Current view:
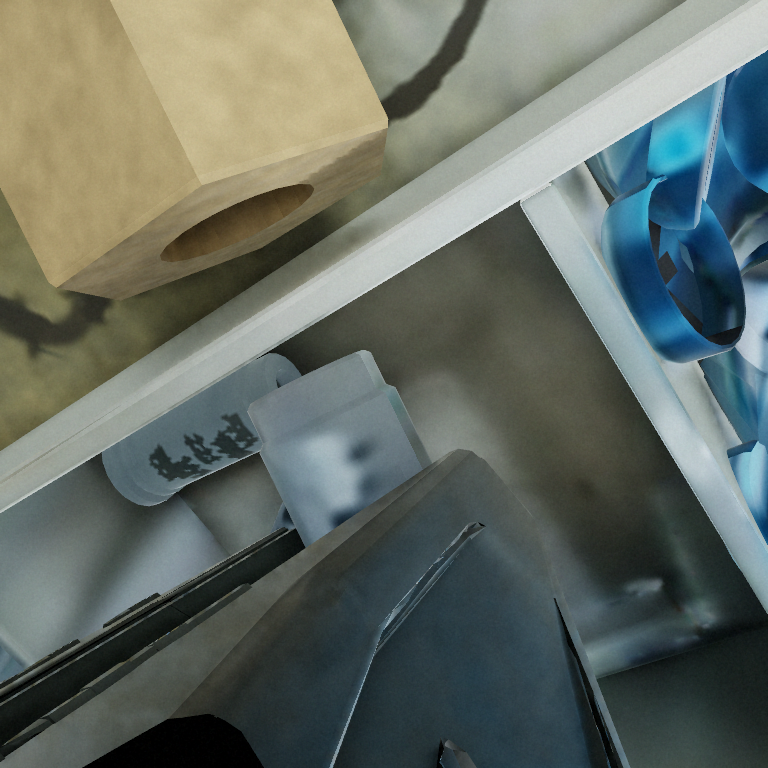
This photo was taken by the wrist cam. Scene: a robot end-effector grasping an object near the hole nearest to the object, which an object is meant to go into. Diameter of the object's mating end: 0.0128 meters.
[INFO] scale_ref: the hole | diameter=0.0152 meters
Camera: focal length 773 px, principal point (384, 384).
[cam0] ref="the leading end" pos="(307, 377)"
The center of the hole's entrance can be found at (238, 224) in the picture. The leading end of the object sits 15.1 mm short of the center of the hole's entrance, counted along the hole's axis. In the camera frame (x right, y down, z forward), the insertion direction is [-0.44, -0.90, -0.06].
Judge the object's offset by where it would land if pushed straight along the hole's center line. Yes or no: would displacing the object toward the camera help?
No
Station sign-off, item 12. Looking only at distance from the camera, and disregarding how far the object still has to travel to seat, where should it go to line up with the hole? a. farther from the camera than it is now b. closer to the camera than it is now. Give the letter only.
a
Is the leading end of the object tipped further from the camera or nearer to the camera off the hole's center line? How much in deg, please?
Further, 3.4°
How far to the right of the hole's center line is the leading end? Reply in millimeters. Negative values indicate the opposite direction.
-0.5
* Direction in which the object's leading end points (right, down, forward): [-0.44, -0.90, 0.00]
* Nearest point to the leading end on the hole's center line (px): (312, 374)
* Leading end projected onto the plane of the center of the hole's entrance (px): (227, 216)
